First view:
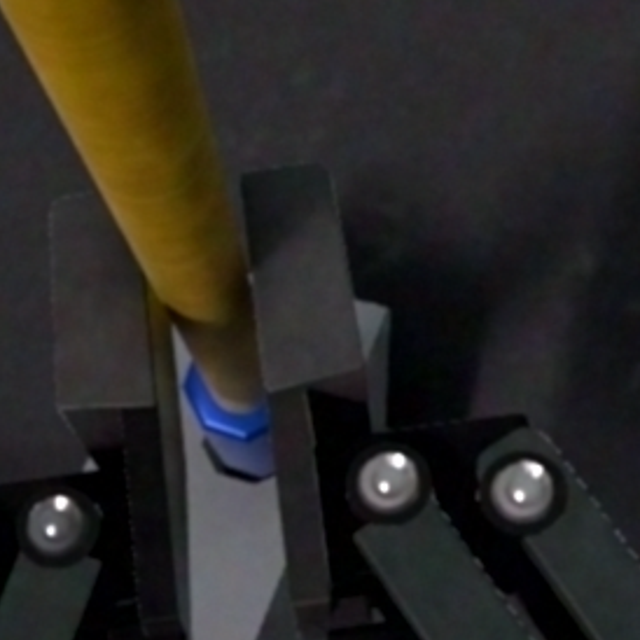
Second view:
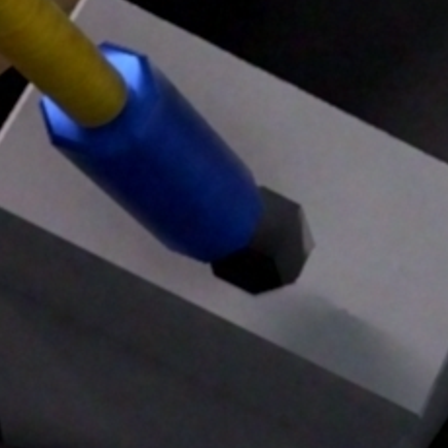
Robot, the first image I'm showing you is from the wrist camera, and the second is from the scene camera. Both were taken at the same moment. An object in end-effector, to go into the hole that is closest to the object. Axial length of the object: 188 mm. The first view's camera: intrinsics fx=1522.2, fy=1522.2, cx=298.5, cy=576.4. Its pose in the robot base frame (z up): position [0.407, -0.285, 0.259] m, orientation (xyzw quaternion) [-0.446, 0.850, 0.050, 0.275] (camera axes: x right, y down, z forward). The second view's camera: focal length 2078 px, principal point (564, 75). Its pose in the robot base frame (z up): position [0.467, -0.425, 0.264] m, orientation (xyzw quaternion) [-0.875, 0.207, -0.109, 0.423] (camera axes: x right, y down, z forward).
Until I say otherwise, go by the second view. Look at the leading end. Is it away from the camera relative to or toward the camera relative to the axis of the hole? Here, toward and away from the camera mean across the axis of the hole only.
toward

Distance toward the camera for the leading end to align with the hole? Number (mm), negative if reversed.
-4.0

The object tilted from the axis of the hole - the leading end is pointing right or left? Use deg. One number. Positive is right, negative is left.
25

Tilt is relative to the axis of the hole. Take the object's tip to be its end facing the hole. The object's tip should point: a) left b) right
a
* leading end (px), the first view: (260, 427)
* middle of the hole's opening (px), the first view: (252, 440)
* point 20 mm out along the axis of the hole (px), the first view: (245, 367)
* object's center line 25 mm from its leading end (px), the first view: (250, 401)
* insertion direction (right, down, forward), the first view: [0.03, 0.46, 0.89]
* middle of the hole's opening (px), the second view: (258, 240)
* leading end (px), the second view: (213, 213)
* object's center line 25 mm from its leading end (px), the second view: (147, 147)
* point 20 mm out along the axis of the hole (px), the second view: (277, 198)
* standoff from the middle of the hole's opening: 15.8 mm
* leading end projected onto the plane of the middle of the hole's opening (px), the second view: (201, 246)
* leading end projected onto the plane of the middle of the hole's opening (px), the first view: (265, 482)
